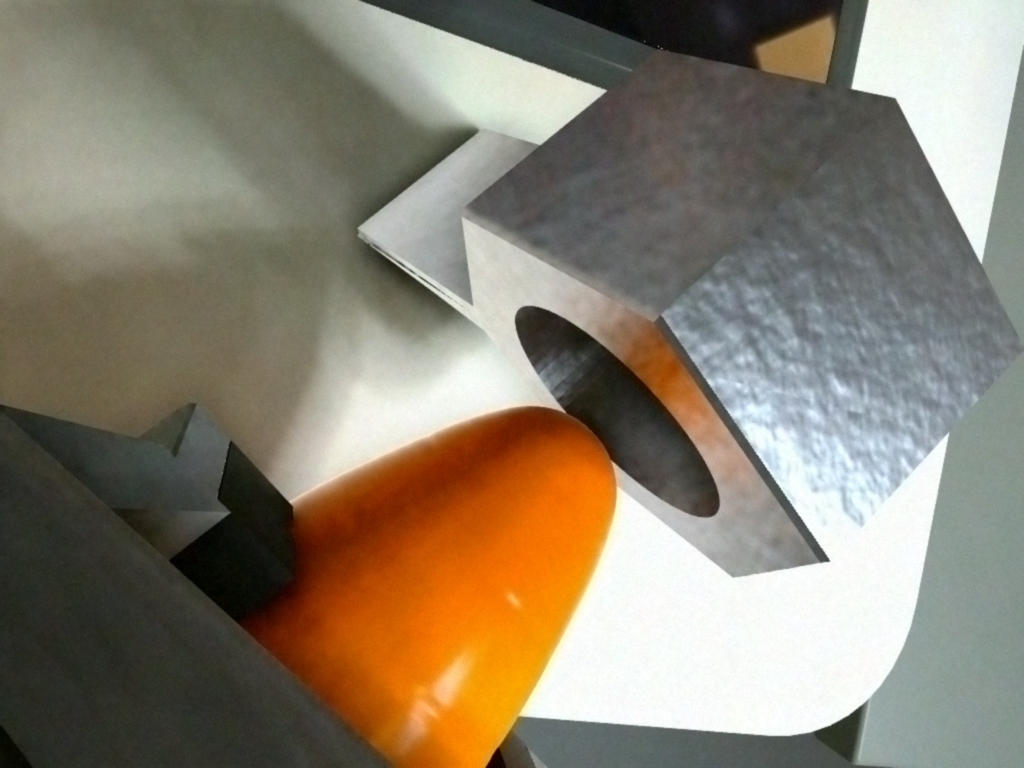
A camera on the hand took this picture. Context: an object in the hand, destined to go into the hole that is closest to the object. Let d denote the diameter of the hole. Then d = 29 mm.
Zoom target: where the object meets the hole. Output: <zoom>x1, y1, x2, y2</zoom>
<zoom>190, 170, 750, 730</zoom>
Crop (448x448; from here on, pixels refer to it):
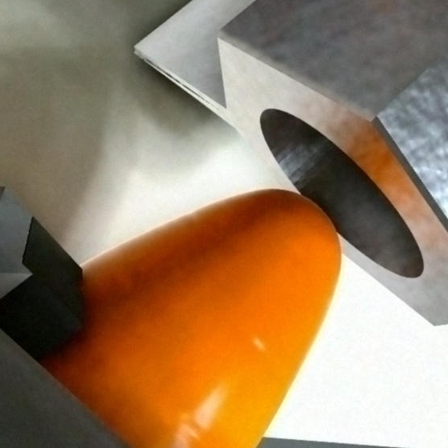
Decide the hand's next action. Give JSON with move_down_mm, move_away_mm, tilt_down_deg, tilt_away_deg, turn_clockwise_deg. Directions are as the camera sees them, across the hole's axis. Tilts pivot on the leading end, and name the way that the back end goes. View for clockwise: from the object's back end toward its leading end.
{"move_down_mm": -0.3, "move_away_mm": -7.9, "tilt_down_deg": 0, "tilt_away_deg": -1, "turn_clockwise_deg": 0}
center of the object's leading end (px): (321,211)
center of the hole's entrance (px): (335,195)
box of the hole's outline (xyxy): [260, 108, 423, 277]
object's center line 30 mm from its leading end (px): (161,360)
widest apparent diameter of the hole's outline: 226 px
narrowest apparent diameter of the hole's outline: 62 px
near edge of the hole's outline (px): (362,169)
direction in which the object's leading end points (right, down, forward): [0.74, -0.65, 0.18]
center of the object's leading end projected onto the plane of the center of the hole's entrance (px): (326,206)
